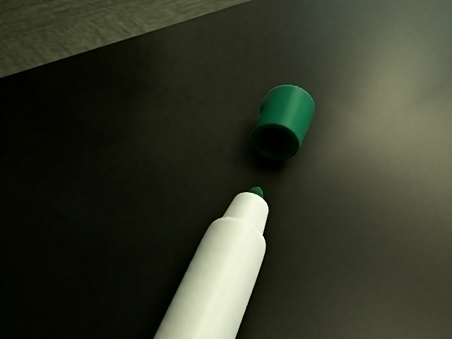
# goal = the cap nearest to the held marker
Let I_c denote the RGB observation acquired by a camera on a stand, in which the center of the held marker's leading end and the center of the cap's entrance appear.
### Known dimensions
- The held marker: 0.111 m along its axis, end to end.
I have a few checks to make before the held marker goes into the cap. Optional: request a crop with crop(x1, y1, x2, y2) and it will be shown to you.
crop(150, 70, 360, 280)
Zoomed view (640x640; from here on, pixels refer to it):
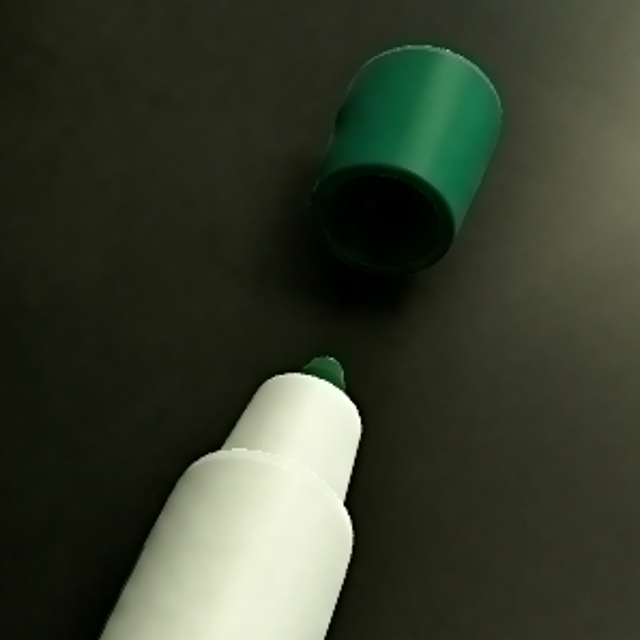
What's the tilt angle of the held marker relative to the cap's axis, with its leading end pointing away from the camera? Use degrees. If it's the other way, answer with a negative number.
2
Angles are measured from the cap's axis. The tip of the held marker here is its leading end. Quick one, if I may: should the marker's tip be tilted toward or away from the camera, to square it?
Toward
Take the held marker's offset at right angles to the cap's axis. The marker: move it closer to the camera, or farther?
Closer
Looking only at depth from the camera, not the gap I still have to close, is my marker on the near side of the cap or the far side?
It's on the far side.
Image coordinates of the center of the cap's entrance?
(380, 223)
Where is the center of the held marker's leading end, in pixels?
(327, 367)
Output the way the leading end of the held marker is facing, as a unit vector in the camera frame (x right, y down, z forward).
[0.32, -0.62, 0.72]
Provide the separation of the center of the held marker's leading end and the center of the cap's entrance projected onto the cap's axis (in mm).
22.0
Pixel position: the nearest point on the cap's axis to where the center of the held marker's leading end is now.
(325, 356)
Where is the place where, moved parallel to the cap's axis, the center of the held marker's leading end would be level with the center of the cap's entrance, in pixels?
(382, 233)
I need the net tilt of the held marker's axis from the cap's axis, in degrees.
2
